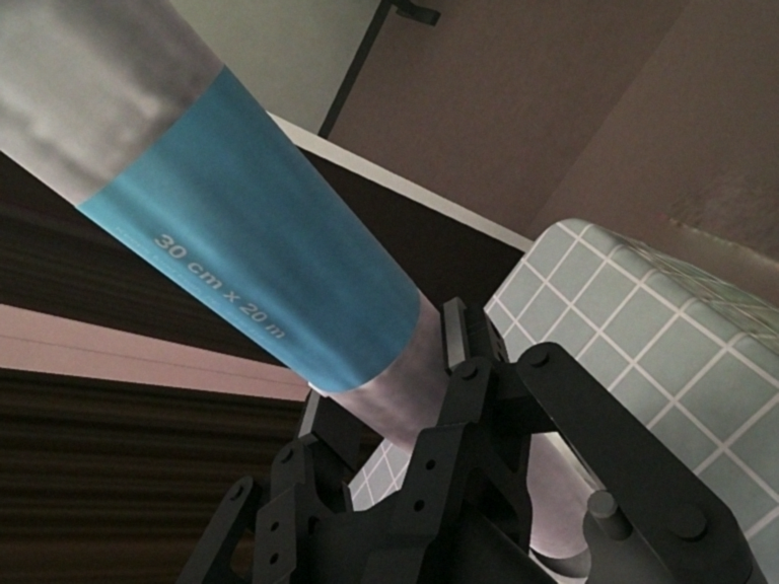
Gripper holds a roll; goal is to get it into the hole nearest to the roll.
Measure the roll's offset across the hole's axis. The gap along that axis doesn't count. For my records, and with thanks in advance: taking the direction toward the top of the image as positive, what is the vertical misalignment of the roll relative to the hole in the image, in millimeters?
+3.8 mm

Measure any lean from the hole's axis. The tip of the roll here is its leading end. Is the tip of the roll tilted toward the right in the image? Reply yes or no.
yes

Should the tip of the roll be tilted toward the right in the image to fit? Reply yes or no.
no

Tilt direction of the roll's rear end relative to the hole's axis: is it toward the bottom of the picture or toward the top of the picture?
up
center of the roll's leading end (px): (557, 513)
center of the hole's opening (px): (568, 525)
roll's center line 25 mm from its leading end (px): (540, 497)
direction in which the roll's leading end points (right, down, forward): [0.56, 0.60, 0.58]
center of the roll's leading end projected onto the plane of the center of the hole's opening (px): (558, 519)
